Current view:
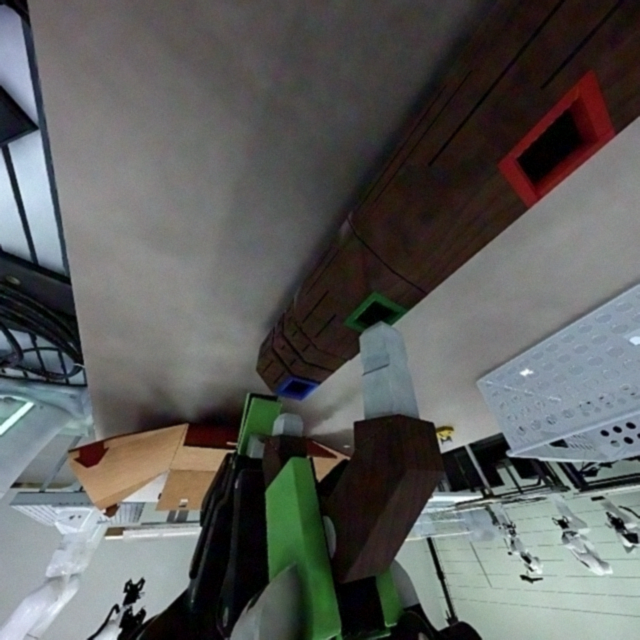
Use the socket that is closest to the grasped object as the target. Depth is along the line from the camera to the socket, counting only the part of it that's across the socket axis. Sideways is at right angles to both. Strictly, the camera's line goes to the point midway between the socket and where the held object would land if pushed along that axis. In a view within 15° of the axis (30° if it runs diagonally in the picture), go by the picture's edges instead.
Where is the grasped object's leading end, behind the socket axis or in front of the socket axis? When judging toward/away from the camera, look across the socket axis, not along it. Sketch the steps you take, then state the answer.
Leading end at (379, 329), socket at (375, 317)
Gap along the axis ≈ 10.4 mm
Pushed straight in, it lands at (373, 311)
Its miss has a component of 6.3 px toward the viewer
Scale that way ≈ 1.59 px/mm
Offset = 6.3 / 1.59 = 4.0 mm
Final answer: in front
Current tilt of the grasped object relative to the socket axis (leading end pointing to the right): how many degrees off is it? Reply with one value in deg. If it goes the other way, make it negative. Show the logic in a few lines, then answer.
Leading end at (379, 329)
50 mm back along its center line: (400, 487)
If it were straight, that would be at (439, 484)
The difference has a component of 39.9 px to the left
At about 4.13 px/mm, that's 39.9 / 4.13 = 9.7 mm
Its rear end leans asin(9.7 / 50) = 11° that way, so its leading end points to the right
Final answer: +11
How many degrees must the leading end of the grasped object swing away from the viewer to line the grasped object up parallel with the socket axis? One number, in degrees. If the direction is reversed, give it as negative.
+8
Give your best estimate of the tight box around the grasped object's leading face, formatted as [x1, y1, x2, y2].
[361, 318, 398, 337]
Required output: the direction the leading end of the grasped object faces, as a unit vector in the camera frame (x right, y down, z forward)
[0.05, -0.82, 0.57]
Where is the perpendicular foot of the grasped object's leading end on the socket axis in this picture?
(381, 335)
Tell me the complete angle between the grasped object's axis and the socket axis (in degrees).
14°
